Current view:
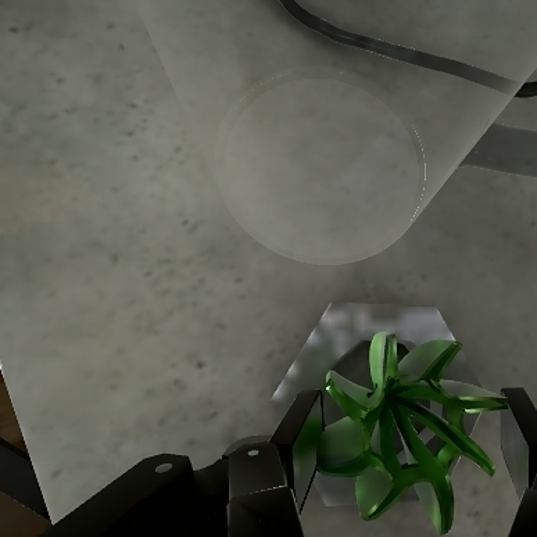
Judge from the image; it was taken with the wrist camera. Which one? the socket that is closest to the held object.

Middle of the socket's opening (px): [384, 399]
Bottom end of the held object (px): [386, 397]
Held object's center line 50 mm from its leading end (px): [417, 434]
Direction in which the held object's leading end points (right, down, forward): [-0.16, 0.04, 0.99]
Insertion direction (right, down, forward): [-0.18, 0.19, 0.96]
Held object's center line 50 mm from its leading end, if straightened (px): [420, 406]
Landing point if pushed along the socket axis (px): [385, 396]
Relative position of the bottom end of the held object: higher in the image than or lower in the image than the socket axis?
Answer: Higher
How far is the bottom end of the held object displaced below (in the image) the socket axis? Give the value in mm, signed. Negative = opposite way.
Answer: -1
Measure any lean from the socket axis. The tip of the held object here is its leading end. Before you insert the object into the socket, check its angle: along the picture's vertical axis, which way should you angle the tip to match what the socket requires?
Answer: Down
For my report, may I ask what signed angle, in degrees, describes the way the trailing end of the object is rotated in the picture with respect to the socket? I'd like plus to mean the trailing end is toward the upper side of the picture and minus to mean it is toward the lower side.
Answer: -9°
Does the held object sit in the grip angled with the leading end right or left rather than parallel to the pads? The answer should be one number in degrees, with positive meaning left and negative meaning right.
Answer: +14
